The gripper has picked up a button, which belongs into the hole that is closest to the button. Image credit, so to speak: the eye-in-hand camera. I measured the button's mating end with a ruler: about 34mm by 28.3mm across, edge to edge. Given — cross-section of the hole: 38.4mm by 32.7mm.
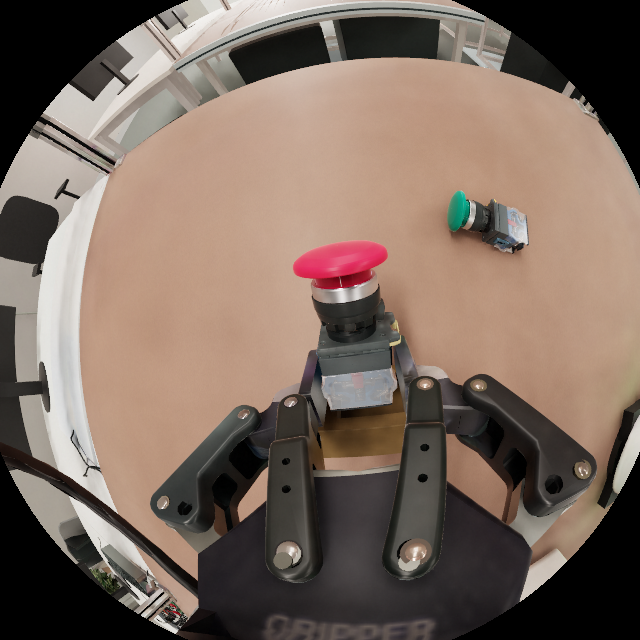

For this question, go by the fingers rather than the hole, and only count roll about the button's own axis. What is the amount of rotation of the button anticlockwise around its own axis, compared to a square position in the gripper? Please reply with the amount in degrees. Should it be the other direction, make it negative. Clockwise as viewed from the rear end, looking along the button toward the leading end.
+1
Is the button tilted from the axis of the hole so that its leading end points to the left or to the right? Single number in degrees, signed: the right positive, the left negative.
-1
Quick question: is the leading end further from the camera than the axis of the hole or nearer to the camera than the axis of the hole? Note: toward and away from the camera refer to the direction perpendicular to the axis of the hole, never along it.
nearer
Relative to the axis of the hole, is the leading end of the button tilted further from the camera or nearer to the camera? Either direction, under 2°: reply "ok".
ok
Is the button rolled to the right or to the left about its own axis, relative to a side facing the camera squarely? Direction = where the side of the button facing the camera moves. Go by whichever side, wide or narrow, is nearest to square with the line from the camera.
left
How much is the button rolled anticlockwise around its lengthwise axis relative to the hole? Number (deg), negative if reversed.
+2
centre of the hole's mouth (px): (370, 394)
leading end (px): (360, 391)
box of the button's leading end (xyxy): [331, 371, 392, 413]
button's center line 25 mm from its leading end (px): (355, 356)
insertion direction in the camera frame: [0.21, 0.87, 0.45]
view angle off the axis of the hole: 43°
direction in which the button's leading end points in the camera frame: [0.20, 0.87, 0.45]
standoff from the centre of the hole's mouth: 0.0065 m
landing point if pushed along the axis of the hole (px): (361, 398)
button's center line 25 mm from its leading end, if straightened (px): (355, 356)
